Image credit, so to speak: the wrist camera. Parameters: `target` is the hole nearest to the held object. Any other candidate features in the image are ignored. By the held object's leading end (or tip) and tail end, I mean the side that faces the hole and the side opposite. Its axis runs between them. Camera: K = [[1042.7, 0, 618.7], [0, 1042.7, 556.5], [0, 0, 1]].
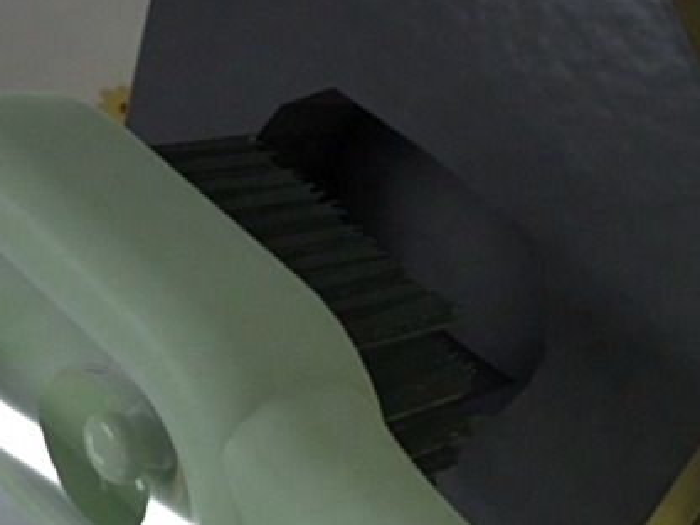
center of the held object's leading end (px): (327, 312)
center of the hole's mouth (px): (390, 255)
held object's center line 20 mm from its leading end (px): (197, 343)
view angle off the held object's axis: 49.0°
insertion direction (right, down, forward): [0.45, -0.36, 0.82]
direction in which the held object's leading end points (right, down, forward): [0.54, -0.36, 0.76]
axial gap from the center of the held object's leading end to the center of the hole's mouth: 0.0230 m
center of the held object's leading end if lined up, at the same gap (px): (280, 276)
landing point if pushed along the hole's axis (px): (433, 285)
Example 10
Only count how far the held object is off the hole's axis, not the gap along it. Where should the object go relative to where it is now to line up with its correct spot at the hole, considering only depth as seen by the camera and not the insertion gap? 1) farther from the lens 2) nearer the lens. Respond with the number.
1
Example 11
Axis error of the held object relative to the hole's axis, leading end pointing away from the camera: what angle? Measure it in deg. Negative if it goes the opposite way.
-5.6
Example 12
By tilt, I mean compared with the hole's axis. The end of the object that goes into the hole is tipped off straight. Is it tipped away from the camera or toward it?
toward
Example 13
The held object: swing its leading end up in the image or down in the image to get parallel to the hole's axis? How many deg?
0.0°
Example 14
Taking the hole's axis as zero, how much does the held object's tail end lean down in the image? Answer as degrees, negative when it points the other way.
0.0
